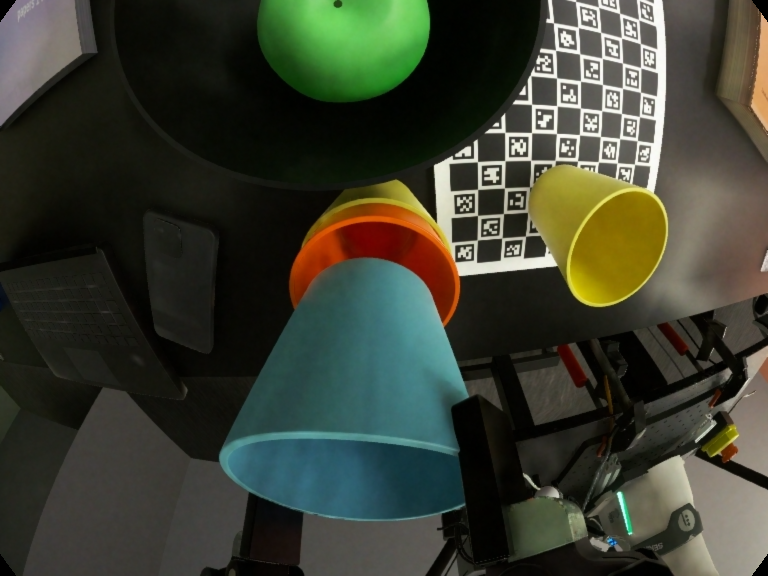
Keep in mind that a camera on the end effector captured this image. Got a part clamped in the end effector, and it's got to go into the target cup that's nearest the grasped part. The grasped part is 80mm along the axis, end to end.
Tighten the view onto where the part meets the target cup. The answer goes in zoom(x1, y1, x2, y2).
zoom(140, 100, 570, 530)
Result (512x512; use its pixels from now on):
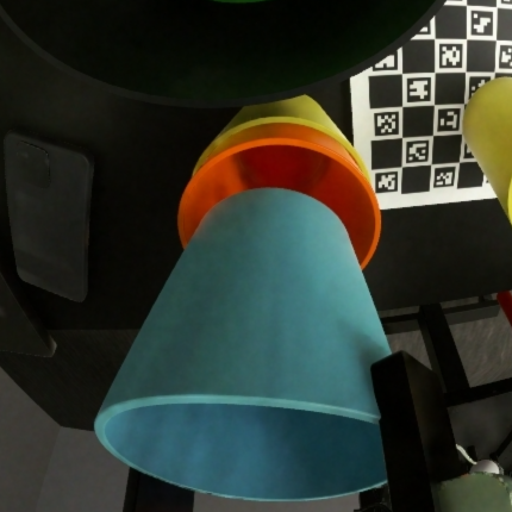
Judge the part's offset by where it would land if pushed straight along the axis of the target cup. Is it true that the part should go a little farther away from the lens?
No
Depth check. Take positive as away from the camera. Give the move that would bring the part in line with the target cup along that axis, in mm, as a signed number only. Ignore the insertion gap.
-3.9
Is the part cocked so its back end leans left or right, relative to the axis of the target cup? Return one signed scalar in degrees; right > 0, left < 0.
-1
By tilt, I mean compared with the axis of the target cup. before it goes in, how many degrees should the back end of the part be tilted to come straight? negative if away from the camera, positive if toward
+2°
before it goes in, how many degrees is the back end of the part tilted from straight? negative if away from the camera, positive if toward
-2°
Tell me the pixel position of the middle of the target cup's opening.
(278, 234)
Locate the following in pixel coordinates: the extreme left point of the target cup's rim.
(183, 231)
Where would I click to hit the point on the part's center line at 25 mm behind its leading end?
(268, 301)
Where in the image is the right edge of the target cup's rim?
(373, 237)
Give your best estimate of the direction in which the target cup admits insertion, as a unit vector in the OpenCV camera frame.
[-0.01, -0.57, 0.82]
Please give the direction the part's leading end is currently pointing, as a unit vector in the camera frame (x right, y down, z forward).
[0.02, -0.60, 0.80]
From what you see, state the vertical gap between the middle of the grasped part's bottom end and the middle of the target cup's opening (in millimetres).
5.5
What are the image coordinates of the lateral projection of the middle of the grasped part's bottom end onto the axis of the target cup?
(278, 243)
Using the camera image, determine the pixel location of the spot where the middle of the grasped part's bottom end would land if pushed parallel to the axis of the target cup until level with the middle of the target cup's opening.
(272, 242)
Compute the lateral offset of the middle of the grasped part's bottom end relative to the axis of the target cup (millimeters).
4.6
